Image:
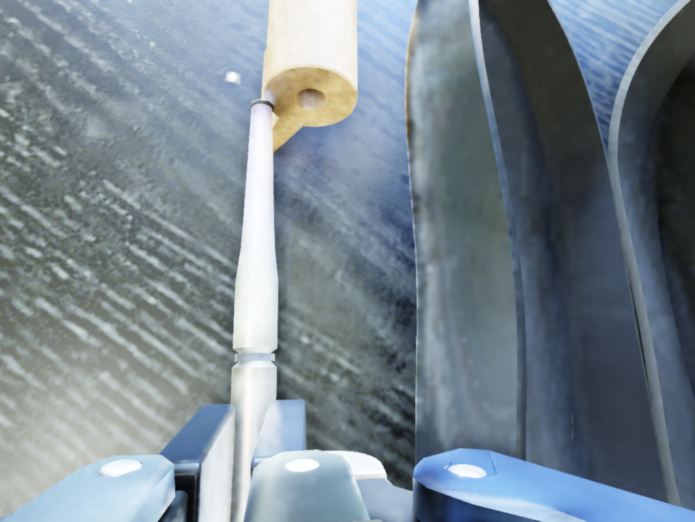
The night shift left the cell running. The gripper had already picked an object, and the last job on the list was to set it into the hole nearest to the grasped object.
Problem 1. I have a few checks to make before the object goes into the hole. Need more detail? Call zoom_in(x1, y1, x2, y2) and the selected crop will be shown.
zoom_in(160, 20, 390, 250)
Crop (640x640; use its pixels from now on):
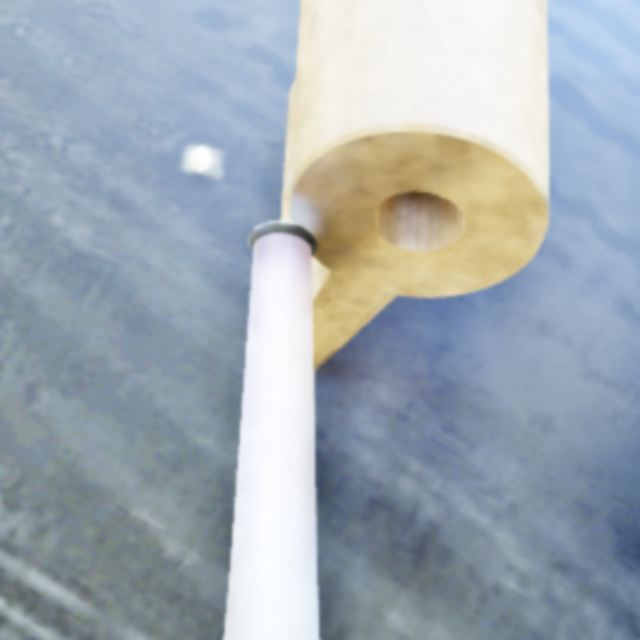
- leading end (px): (283, 239)
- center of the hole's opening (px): (419, 222)
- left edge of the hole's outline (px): (372, 217)
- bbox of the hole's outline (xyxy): [373, 191, 465, 250]
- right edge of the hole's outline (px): (465, 226)
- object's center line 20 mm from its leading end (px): (276, 449)
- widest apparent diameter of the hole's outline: 92 px
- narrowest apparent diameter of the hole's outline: 59 px
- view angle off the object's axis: 58°
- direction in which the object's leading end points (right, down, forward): [-0.02, -0.97, 0.24]
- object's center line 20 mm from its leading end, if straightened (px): (269, 441)
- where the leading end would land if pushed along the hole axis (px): (283, 228)

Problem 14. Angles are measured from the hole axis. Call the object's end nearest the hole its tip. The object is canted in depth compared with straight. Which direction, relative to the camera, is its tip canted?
Toward the camera

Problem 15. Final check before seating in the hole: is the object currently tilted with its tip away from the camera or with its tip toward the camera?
It is tilted with its tip 4° toward the camera.

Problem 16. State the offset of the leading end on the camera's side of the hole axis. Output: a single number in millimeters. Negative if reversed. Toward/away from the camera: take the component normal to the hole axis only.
-2.6

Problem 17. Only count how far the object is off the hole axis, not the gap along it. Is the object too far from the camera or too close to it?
Too far from the camera, by 2.6 mm.

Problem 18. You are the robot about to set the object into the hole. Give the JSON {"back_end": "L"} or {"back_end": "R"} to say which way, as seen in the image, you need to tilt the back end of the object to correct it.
{"back_end": "L"}

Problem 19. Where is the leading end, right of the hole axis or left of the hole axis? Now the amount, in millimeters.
11.8 mm left

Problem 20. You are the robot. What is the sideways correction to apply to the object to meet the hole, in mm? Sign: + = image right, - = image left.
+11.8 mm
